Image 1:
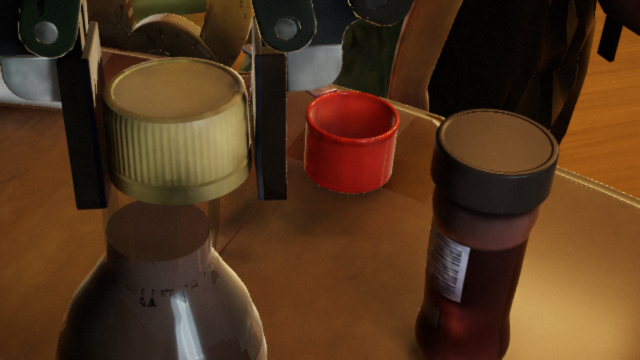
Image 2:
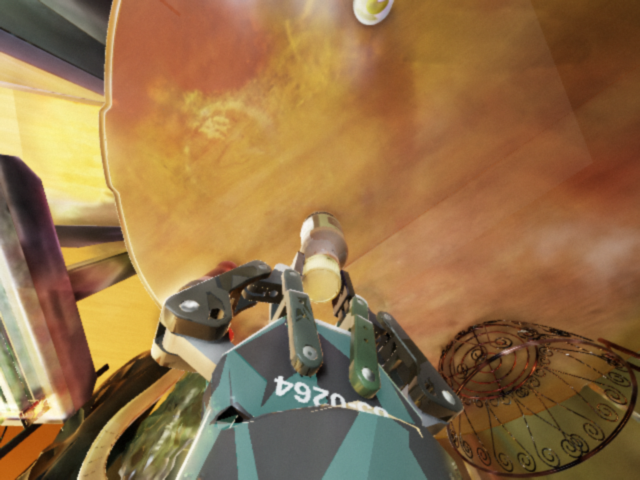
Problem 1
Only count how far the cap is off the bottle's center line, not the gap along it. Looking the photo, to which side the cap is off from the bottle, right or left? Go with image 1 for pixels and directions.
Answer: Right
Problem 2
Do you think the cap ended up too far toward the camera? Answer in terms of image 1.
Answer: No
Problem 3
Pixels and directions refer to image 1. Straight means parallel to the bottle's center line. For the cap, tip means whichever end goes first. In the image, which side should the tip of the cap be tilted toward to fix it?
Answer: Left
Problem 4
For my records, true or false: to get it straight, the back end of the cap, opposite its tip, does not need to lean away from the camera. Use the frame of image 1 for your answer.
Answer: True
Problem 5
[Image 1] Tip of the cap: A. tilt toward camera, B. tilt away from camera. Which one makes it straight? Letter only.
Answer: B
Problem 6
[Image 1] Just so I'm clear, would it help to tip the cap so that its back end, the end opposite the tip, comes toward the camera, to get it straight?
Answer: Yes
